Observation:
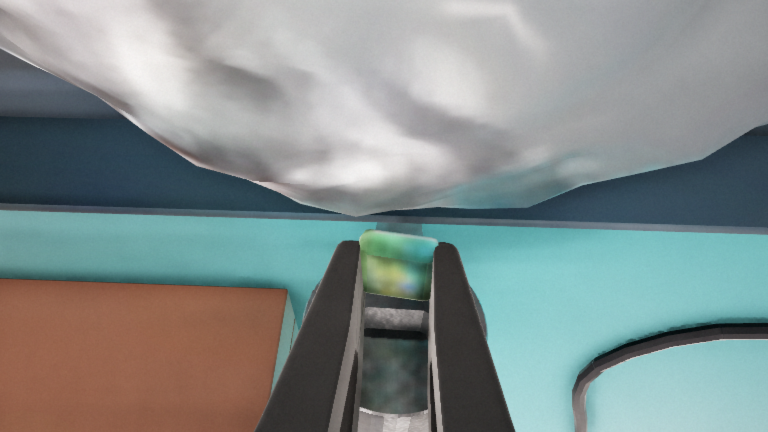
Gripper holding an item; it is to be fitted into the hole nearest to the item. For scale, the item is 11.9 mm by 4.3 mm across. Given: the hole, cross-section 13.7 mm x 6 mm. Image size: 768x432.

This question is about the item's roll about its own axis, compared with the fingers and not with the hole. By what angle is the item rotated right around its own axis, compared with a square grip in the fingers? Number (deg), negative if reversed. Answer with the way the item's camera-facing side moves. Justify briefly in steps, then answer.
Across its leading end, its midline runs from [359, 284] to [433, 294]
Square in the fingers, that would run from [359, 287] to [433, 291]
So it's rolled about 6° left
Answer: -6

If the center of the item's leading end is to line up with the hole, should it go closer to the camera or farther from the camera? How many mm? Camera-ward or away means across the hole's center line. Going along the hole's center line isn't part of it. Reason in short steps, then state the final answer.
Leading end at [396, 289], hole at [395, 323]
Gap along the axis ≈ 13.4 mm
Pushed straight in, it lands at [392, 327]
Its miss has a component of 4.4 px closer to the camera
Scale that way ≈ 5.02 px/mm
Offset = 4.4 / 5.02 = 0.9 mm
Answer: farther, 0.9 mm

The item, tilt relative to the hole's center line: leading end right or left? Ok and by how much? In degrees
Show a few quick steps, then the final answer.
Leading end at [396, 289]
10 mm back along its center line: [398, 255]
If it were straight, that would be at [400, 255]
The difference has a component of 1.4 px left
At about 6.74 px/mm, that's 1.4 / 6.74 = 0.2 mm
Its back end leans asin(0.2 / 10) = 1° that way, so its leading end points right
Answer: right, 1 degree

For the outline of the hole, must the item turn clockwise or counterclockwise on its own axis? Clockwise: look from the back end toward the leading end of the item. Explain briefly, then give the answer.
Across its leading end, its midline runs from [359, 284] to [433, 294]
Matched to the hole, that would run from [359, 287] to [433, 291]
So it's rolled about 6° clockwise
Answer: counterclockwise

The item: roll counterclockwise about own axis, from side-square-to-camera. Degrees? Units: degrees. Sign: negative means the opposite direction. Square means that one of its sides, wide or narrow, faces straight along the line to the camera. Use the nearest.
-5

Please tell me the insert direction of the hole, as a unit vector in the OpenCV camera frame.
[-0.04, 0.61, 0.79]

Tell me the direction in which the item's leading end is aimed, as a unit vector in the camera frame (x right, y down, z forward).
[-0.02, 0.60, 0.80]

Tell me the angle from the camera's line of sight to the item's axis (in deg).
30 degrees

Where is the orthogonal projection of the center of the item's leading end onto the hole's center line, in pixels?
[399, 285]
